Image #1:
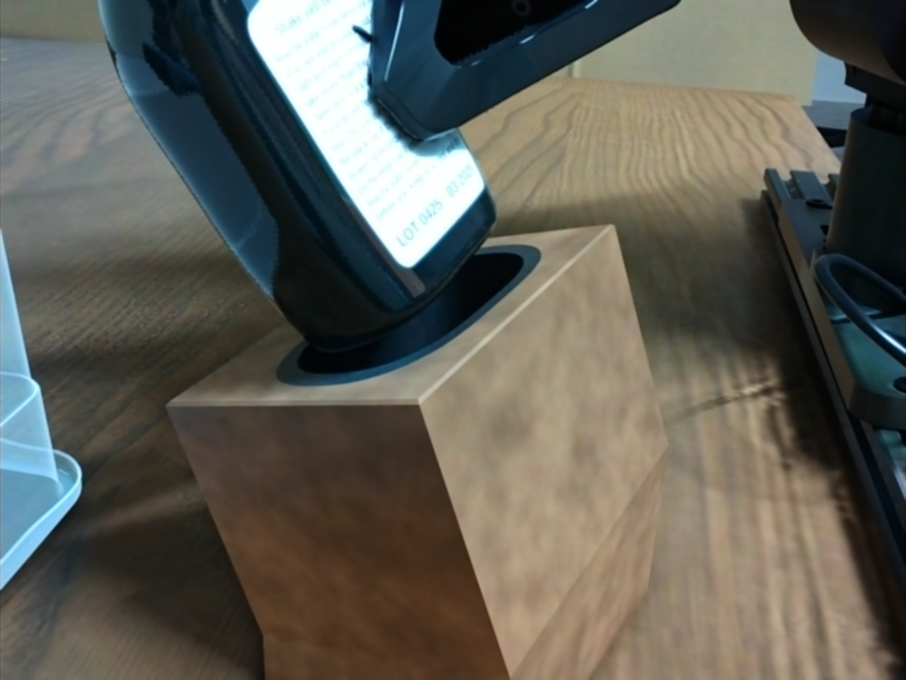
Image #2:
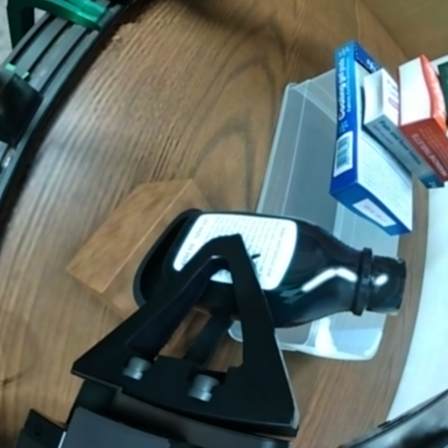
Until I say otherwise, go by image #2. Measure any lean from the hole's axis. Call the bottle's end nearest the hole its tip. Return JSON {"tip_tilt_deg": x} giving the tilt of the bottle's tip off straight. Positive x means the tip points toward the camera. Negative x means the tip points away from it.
{"tip_tilt_deg": 15}

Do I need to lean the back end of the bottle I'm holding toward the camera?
Yes.

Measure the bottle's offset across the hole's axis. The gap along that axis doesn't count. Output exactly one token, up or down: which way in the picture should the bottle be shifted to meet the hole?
down

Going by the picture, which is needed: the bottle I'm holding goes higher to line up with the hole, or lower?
lower

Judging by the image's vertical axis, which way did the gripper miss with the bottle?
Up

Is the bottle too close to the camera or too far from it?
Too close
